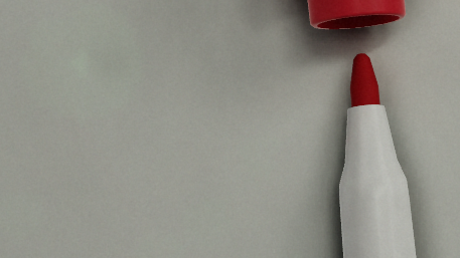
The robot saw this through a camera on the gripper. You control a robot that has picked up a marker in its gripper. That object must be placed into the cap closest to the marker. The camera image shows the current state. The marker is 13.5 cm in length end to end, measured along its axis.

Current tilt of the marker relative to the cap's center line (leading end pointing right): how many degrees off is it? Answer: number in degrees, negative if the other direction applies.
1

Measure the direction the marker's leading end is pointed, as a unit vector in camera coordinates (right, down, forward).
[-0.08, -0.97, 0.22]

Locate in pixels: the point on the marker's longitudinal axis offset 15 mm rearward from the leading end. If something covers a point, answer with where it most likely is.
(372, 178)

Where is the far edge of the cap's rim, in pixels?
(358, 27)

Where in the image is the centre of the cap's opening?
(358, 21)

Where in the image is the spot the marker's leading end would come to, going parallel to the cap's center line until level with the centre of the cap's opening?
(358, 28)

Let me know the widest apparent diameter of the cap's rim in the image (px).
82 px

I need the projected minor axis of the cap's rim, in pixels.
11 px

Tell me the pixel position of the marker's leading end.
(361, 53)

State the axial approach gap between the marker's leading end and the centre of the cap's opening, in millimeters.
3 mm

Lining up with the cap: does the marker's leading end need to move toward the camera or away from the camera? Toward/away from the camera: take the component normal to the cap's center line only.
toward

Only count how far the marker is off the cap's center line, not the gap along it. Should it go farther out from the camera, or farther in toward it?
Farther in toward the camera, 6 mm.

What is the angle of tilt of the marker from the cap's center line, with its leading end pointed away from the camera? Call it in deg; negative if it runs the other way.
7

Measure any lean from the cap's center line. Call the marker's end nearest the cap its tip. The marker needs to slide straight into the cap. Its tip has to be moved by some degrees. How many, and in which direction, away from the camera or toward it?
7 degrees, toward the camera.
